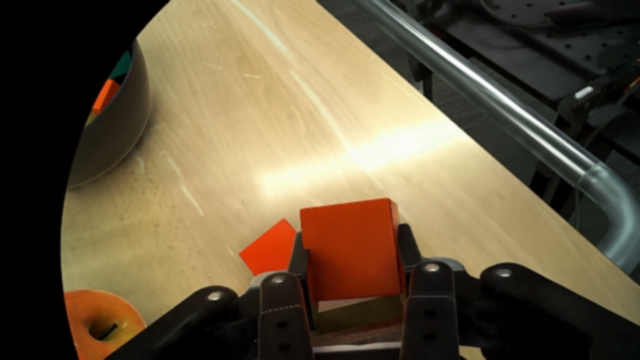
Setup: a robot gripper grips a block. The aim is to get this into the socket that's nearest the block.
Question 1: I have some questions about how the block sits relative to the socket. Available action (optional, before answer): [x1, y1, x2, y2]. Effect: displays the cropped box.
[270, 140, 490, 360]
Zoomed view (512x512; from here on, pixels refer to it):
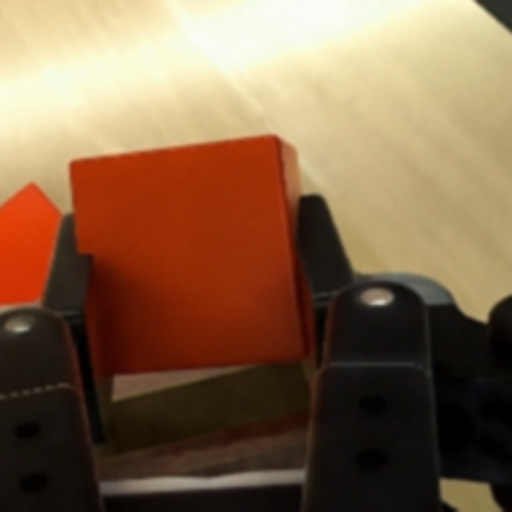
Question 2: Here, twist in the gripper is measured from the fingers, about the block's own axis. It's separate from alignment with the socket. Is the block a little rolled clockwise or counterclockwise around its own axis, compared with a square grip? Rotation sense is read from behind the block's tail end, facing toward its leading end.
Clockwise
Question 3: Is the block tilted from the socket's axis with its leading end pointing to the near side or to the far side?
Near side
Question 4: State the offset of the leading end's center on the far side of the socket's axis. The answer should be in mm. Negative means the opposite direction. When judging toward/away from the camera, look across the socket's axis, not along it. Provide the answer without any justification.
-14
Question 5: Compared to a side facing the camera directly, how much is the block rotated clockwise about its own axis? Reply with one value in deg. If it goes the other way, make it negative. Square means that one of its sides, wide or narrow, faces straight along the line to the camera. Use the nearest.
10
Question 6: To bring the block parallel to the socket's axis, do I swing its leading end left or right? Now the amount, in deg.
Right, 9 deg
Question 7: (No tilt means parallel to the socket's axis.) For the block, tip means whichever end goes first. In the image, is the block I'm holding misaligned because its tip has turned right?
No
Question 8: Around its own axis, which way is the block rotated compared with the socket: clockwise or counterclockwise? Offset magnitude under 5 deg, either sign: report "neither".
Clockwise
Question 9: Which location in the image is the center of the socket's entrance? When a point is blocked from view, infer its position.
(198, 405)
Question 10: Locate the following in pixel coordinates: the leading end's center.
(211, 358)
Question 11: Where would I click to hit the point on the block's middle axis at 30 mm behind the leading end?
(189, 169)
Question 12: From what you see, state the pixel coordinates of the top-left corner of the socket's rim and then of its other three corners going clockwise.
(105, 403), (300, 355), (311, 408), (80, 464)
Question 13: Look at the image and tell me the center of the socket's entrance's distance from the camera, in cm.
19.4 cm
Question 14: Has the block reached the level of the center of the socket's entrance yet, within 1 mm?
No
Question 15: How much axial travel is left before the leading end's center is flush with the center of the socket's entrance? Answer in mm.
10 mm
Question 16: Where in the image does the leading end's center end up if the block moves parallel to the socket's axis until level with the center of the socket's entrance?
(229, 422)
